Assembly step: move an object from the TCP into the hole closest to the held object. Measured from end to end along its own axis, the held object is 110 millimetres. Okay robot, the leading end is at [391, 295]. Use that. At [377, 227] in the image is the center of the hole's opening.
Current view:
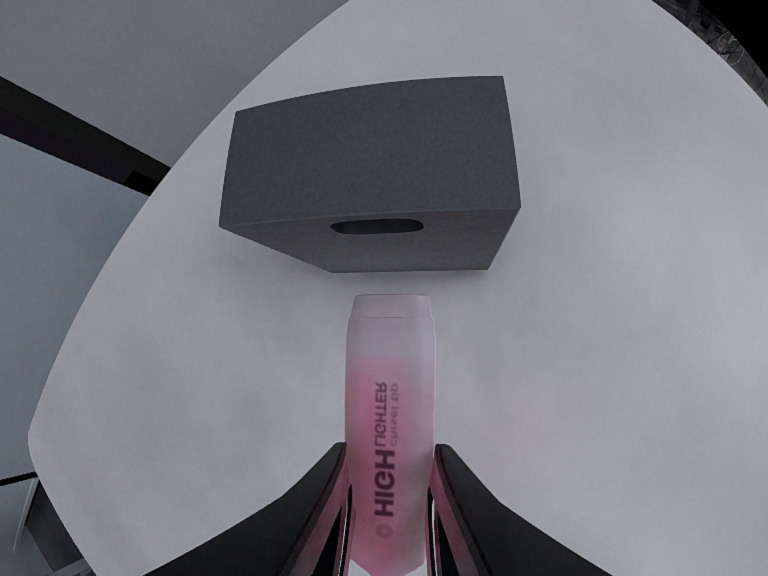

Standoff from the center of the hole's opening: 20 mm
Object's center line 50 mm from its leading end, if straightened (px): [390, 471]
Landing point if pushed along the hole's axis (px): [391, 225]
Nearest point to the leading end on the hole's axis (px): [376, 295]

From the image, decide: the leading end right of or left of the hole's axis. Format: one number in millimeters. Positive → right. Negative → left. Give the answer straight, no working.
+4

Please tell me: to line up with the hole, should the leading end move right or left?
Left
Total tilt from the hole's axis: 0.9°
